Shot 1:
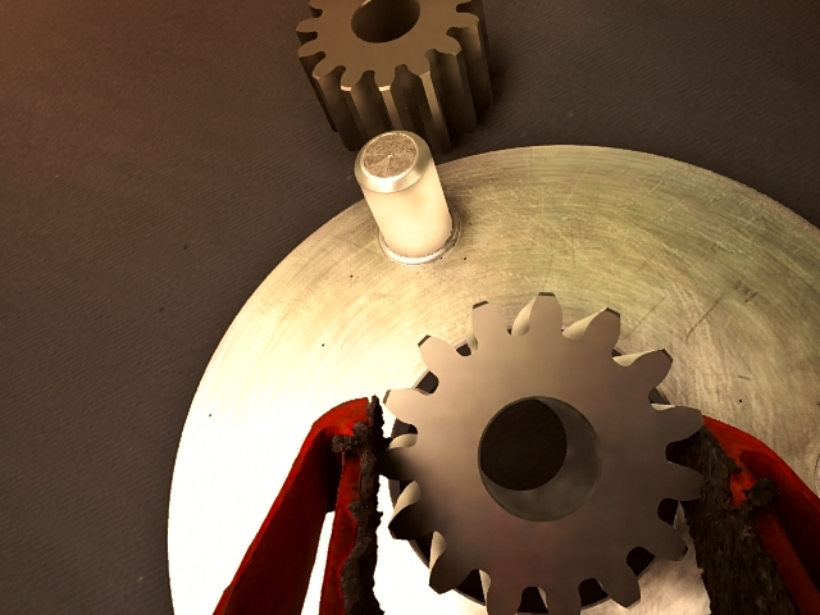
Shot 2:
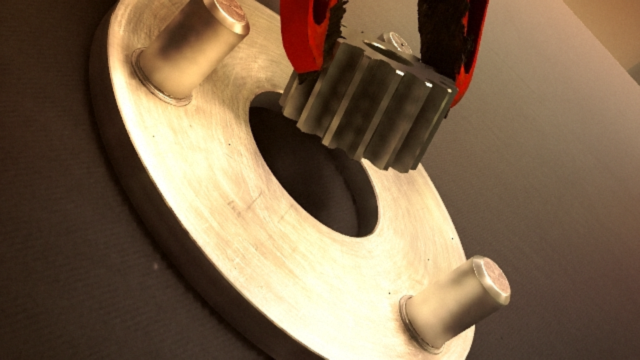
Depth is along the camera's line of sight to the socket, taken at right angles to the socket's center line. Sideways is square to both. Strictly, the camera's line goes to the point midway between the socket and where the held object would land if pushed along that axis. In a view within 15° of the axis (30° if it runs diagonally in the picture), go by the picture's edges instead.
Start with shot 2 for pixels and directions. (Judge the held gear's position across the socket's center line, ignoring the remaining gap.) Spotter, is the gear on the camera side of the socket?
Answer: No

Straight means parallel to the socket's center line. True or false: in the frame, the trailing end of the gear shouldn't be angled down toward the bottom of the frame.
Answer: False

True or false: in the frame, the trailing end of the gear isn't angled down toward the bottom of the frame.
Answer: True
